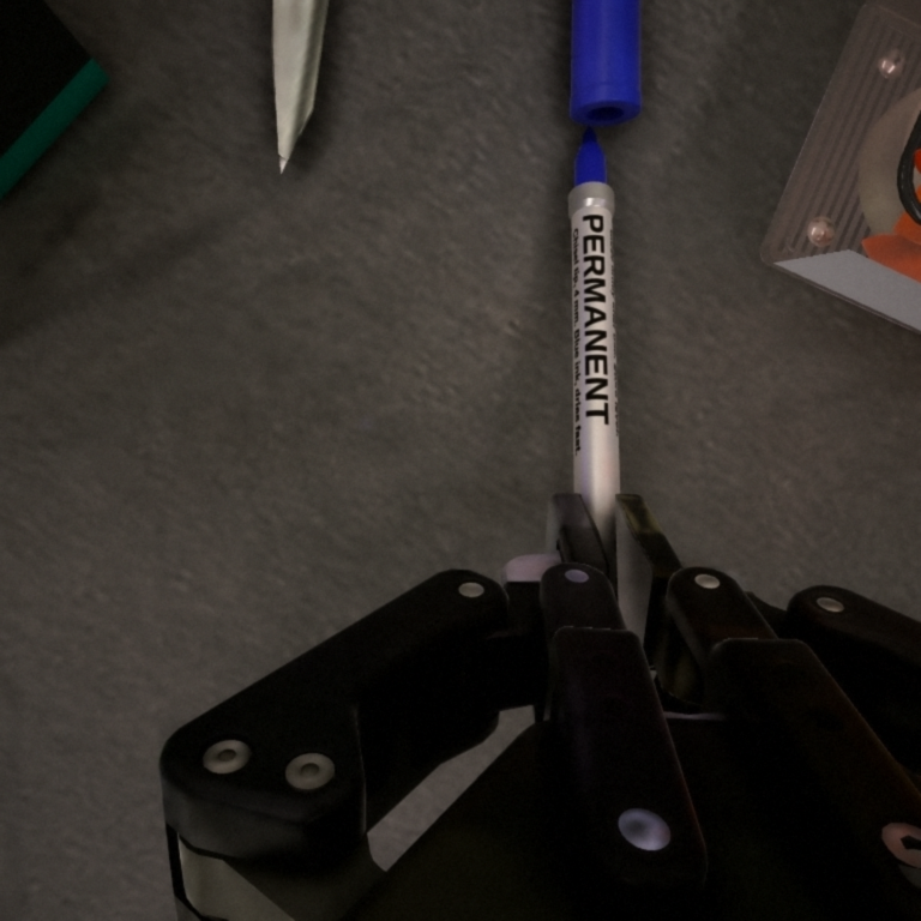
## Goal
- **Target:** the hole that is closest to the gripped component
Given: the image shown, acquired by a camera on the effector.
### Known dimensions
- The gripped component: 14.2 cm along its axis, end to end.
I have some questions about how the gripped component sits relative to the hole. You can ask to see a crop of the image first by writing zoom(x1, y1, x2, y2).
zoom(470, 80, 650, 260)
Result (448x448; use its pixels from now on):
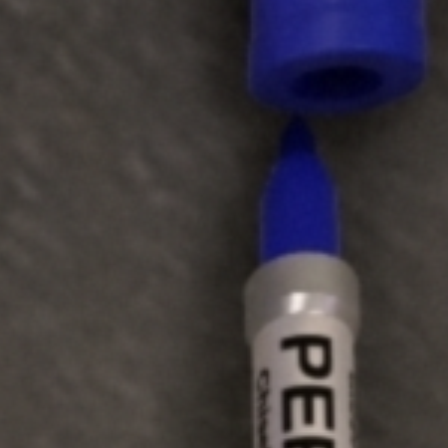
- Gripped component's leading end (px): [297, 119]
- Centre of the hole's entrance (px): [336, 84]
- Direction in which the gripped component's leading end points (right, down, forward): [0.04, -0.95, 0.32]
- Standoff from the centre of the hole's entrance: 2.1 mm
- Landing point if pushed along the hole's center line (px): [297, 100]
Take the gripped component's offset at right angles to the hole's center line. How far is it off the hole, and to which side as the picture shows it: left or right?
4.2 mm to the left
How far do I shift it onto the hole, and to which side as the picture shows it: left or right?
4.2 mm to the right
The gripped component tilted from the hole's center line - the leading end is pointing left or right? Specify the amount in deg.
2° left
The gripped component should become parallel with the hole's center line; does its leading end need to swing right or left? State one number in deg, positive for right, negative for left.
2
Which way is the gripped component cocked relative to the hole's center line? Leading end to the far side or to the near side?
Far side
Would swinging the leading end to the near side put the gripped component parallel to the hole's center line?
Yes
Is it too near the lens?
No
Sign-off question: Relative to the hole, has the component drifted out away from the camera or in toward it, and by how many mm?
Out away from the camera, 4.0 mm
